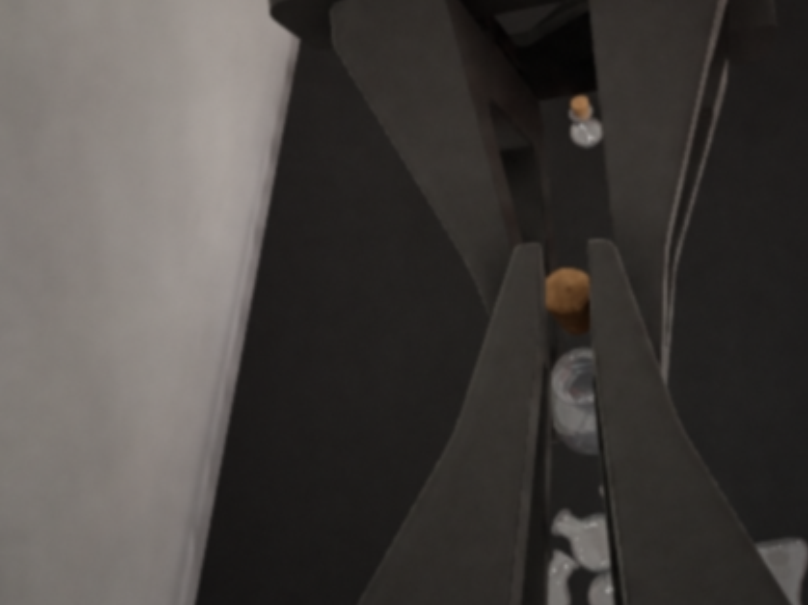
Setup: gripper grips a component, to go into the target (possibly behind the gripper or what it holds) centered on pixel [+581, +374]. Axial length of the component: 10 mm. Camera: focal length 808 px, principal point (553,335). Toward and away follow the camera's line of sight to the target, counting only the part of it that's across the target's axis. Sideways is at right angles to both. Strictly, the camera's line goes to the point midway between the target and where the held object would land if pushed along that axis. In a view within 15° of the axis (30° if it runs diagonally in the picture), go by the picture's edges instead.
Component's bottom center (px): (579,321)
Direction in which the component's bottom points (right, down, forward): [0.23, 0.45, 0.86]
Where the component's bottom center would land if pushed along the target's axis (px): (595,356)
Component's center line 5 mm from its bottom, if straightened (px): (572,306)
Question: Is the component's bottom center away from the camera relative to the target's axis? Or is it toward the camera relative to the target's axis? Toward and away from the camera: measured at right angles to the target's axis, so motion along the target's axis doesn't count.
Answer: Away
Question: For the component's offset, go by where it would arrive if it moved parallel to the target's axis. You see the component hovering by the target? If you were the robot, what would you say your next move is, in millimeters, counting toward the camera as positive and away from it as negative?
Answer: +2.0 mm
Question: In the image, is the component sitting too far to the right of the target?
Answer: Yes
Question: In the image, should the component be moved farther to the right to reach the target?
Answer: No
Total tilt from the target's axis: 0°
